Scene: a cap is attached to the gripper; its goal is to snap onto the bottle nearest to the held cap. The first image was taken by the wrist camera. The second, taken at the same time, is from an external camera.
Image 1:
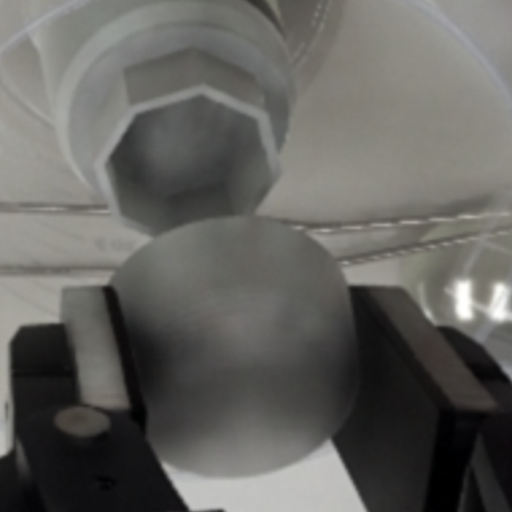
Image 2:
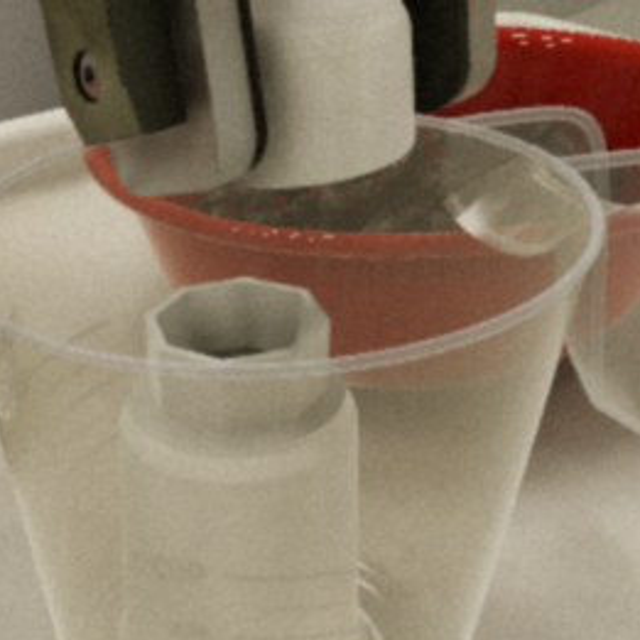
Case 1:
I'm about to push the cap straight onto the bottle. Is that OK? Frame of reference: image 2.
Not yet. Shift the cap 5.7 mm left and 3.8 mm away from the camera. Then push it straight on.
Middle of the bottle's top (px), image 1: (187, 169)
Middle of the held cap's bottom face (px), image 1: (221, 322)
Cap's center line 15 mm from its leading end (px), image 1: (240, 400)
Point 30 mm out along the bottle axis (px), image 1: (217, 298)
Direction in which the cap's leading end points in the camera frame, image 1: [0.03, -0.61, 0.79]
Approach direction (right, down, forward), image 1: [0.03, -0.61, 0.79]
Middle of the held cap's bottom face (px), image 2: (278, 140)
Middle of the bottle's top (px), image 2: (234, 318)
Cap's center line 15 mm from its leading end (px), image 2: (280, 9)
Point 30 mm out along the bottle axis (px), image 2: (231, 104)
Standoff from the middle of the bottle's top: 26.3 mm
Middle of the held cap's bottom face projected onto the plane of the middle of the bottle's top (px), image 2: (275, 329)
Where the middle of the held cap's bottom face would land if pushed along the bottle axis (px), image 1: (195, 208)
